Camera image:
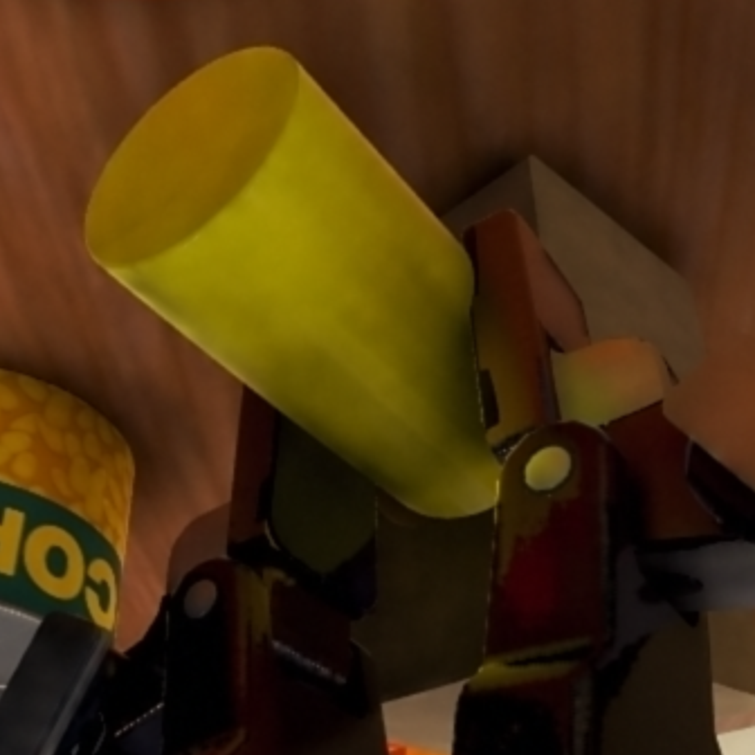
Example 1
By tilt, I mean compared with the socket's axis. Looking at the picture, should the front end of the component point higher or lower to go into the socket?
higher
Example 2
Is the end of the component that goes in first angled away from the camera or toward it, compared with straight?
away
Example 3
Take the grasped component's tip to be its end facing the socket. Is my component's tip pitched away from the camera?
Yes.
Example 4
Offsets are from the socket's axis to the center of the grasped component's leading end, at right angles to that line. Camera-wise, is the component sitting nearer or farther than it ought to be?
nearer
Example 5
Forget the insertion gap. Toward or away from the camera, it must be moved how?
Away from the camera
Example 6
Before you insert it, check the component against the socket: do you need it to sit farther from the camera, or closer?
Farther
